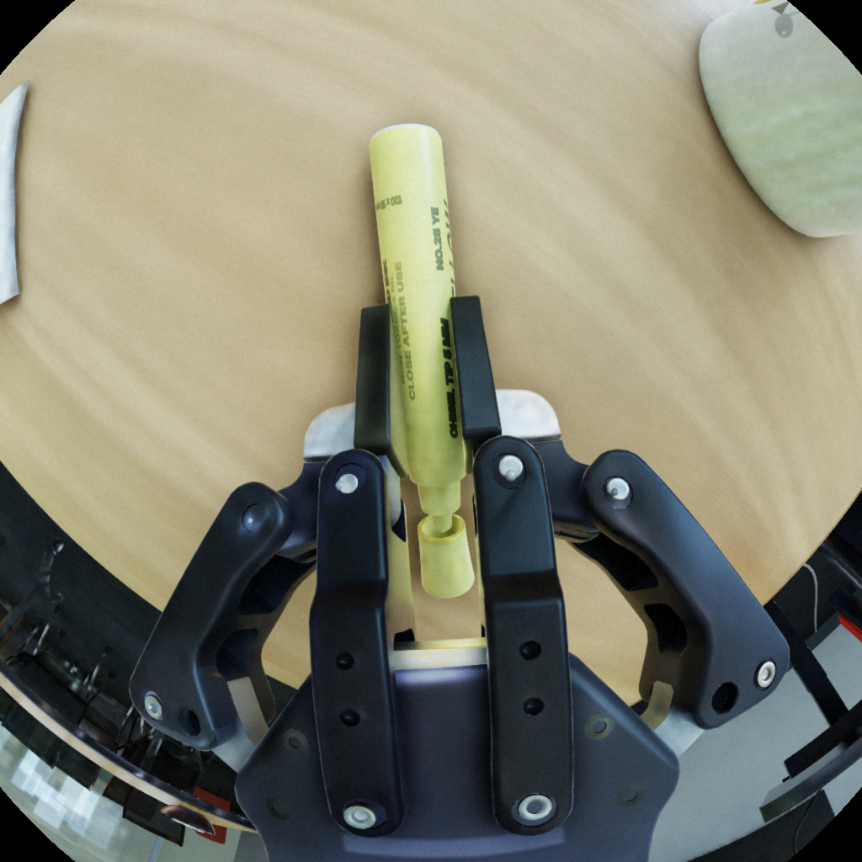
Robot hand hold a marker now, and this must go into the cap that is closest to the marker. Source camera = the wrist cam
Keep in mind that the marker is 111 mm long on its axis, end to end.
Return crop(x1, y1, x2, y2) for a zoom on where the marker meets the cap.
crop(360, 430, 540, 610)
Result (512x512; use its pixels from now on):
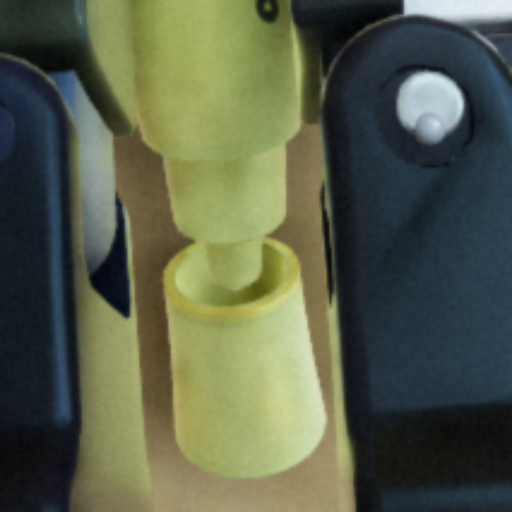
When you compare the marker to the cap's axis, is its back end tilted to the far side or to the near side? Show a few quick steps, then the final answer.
If it were straight, the marker would be seen about 52° from end-on
It's seen about 57° from end-on
Its back end leans 57 - 52 = 5° to the far side, so its leading end points to the near side
=> far side
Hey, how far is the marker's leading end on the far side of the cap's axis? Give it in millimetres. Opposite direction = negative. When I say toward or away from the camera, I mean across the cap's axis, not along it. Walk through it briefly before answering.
Leading end at [237, 290], cap at [231, 271]
Gap along the axis ≈ 2.6 mm
Pushed straight in, it lands at [239, 309]
Its miss has a component of 38.2 px to the near side
Scale that way ≈ 5.52 px/mm
Offset = 38.2 / 5.52 = 6.9 mm
=> -6.9
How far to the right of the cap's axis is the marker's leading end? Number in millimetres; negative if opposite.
0.4
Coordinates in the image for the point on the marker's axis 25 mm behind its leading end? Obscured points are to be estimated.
[216, 71]
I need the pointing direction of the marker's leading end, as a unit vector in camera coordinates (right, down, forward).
[0.09, 0.95, 0.31]
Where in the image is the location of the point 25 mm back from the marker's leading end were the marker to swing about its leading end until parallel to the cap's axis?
[211, 79]
